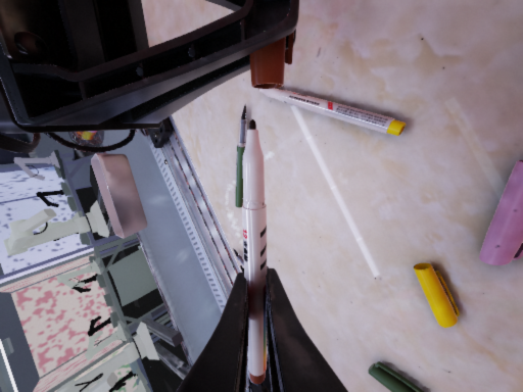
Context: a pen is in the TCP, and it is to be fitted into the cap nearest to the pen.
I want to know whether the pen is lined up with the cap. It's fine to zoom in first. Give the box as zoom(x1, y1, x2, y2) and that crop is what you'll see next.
zoom(180, 40, 310, 170)
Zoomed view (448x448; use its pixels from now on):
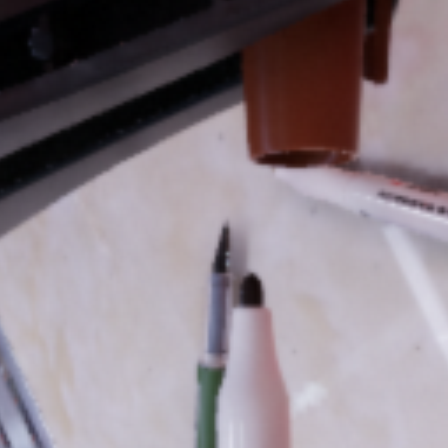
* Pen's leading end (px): [251, 273]
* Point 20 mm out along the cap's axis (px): [305, 367]
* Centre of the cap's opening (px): [303, 159]
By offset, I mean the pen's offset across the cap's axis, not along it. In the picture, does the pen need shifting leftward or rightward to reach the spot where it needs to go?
It needs shifting rightward.
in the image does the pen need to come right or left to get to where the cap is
right
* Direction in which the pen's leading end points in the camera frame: [-0.01, -0.95, -0.30]
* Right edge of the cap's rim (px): [351, 158]
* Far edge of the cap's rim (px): [302, 167]
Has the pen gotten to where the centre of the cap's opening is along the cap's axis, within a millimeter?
No
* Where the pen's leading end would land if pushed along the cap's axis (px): [247, 163]
